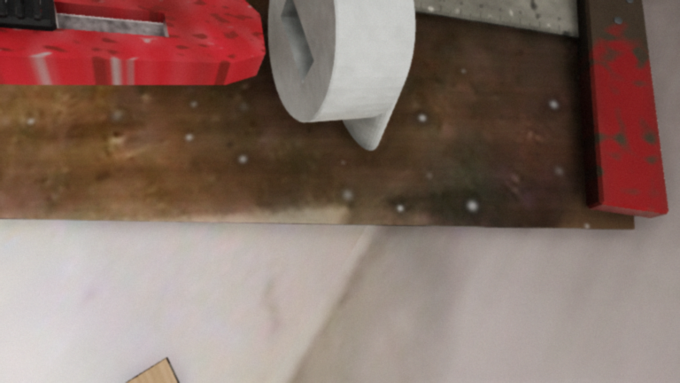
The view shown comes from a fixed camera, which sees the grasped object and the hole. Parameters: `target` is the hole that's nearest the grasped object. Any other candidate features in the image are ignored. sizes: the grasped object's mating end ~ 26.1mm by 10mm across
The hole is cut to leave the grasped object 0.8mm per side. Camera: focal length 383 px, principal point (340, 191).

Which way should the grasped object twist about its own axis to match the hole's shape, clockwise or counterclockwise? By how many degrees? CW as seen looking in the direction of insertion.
clockwise, 1°
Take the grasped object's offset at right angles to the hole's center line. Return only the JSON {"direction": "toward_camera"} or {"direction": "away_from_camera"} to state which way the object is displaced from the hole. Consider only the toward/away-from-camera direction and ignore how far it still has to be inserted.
{"direction": "away_from_camera"}
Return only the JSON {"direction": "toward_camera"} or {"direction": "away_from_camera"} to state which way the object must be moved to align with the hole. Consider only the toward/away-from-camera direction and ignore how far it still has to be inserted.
{"direction": "toward_camera"}
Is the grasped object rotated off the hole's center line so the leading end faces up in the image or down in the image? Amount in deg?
down, 3°
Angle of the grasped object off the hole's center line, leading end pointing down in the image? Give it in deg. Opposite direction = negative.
3
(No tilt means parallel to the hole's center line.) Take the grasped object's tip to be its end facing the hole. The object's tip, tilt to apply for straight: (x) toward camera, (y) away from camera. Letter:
x
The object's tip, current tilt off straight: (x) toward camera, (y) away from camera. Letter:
y
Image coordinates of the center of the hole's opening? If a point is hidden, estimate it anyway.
(296, 37)
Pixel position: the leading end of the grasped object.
(259, 38)
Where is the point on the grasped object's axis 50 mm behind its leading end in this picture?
(67, 22)
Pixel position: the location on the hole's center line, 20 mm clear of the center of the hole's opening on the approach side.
(234, 34)
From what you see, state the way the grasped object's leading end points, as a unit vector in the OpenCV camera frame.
[0.85, -0.12, 0.51]
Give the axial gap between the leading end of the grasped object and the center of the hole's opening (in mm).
11.7 mm
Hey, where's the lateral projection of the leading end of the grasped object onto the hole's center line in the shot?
(261, 35)
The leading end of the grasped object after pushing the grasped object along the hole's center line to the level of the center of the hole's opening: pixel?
(294, 39)
